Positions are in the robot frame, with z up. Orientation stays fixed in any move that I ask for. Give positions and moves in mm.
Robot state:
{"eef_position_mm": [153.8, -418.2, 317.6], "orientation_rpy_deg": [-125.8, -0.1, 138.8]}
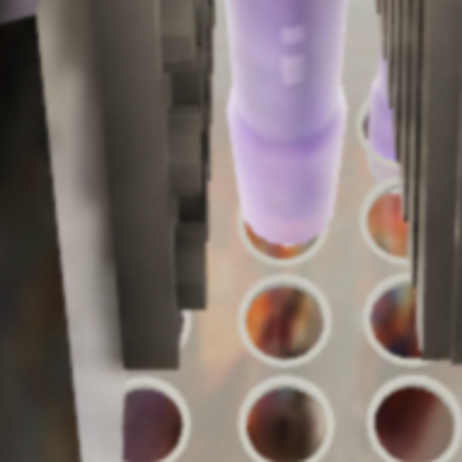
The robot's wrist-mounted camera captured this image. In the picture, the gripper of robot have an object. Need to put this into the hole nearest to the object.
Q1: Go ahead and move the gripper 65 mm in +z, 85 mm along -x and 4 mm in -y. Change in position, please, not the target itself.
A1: [-85.0, -4.0, 65.0]
